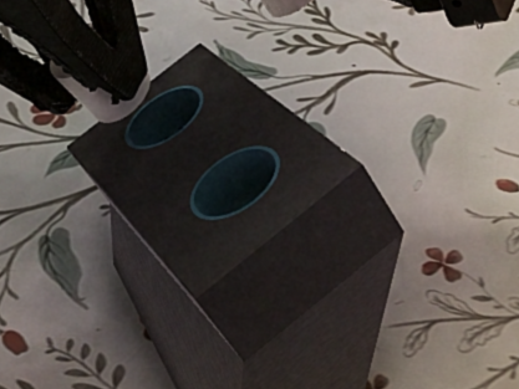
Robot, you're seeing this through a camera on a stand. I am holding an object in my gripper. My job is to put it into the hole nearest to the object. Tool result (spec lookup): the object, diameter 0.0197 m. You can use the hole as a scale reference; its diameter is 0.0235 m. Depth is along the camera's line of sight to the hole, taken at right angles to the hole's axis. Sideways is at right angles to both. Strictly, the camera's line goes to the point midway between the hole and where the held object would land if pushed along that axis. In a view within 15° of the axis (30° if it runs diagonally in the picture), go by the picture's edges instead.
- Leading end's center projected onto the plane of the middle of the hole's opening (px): (140, 120)
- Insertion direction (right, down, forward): [0.47, 0.69, 0.55]
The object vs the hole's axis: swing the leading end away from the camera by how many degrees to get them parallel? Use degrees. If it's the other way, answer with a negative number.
-8
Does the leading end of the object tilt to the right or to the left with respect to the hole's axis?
Right
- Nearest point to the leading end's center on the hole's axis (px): (145, 90)
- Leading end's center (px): (121, 94)
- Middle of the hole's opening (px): (163, 116)
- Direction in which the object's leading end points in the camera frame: [0.51, 0.55, 0.66]
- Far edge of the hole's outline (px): (152, 101)
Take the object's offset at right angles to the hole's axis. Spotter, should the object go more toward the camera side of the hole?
Yes
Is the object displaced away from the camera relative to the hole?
Yes
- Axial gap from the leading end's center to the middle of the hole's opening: 10.1 mm
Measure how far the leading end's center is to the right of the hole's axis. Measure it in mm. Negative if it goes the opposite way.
-6.1
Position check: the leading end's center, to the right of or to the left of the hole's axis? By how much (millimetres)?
6.1 mm left
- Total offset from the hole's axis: 8.8 mm
